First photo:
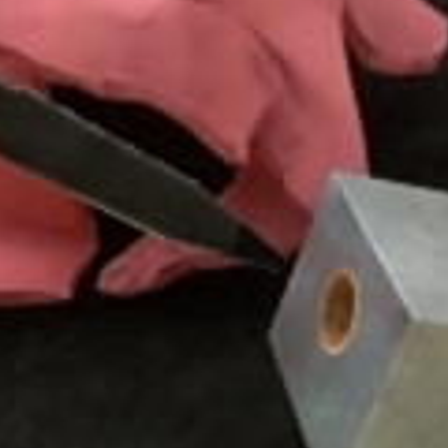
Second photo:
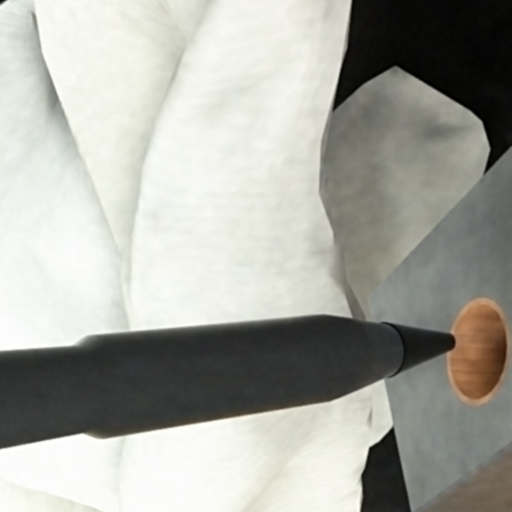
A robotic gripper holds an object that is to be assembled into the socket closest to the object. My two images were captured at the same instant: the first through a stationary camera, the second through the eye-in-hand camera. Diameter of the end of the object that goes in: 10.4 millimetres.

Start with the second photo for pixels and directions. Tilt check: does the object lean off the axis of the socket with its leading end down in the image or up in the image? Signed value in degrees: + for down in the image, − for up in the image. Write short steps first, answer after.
Leading end at (448, 341)
50 mm back along its center line: (87, 388)
If it were straight, that would be at (41, 316)
The difference has a component of 67.0 px down in the image
At about 9.28 px/mm, that's 67.0 / 9.28 = 7.2 mm
Its back end leans asin(7.2 / 50) = 8° that way, so its leading end points up in the image
Final answer: -8
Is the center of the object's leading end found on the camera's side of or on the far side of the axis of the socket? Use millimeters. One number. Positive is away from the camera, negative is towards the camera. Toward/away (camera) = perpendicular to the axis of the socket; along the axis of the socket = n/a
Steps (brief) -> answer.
The second photo: leading end at (448, 341), socket at (477, 351)
The first photo: leading end at (285, 266), socket at (338, 310)
Let g be the gap along the axis, d the offset away from the second photo's camera, and s the offset downward in the second photo
s ≈ -1.0 mm
In the second photo it looks 3.2 mm out along the axis: 0.84 g + 0.54 d = 3.2
In the first photo it looks -5.4 mm across the axis (down is positive): 0.87 d - 0.49 s = -5.4
Solving: g = 8.2 mm, d = -6.8 mm
Final answer: -6.8
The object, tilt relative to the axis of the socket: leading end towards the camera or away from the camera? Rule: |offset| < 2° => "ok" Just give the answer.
Away
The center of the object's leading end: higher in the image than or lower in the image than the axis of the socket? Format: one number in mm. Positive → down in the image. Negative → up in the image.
-1.0
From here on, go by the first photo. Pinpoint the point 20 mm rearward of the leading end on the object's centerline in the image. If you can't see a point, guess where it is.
(175, 208)
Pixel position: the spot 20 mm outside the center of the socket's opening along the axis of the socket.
(216, 289)
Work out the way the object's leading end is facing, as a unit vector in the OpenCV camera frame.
[0.86, 0.45, 0.24]
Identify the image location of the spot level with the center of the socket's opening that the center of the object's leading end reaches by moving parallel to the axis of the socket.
(333, 275)
